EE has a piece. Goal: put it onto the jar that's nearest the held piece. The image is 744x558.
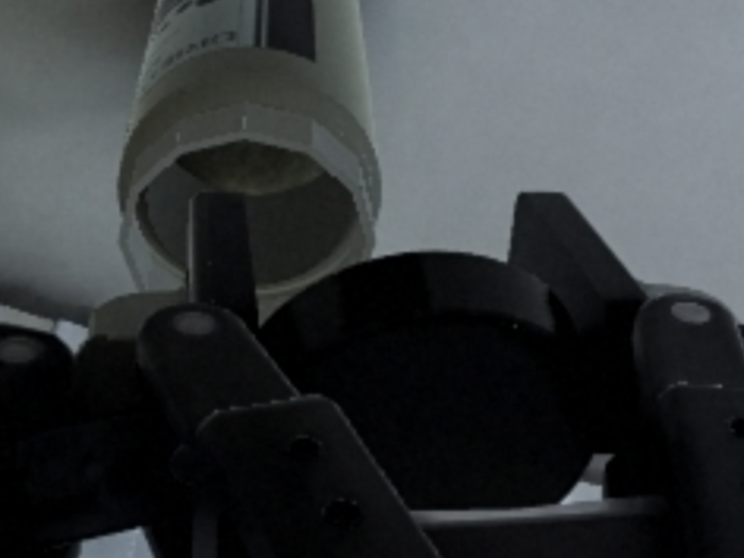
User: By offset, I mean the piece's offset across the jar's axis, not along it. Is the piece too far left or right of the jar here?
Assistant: right

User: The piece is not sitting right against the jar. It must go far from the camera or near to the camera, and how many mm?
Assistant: Far from the camera, by 1 mm.

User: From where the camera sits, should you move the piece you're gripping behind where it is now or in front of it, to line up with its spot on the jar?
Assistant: Behind

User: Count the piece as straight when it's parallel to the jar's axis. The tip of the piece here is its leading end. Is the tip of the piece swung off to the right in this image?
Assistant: No.

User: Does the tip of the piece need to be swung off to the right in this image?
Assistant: Yes.

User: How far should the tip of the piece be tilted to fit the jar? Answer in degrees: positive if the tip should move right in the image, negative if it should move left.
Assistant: +4.8°

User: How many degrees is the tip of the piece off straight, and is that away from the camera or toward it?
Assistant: 2.3°, toward the camera
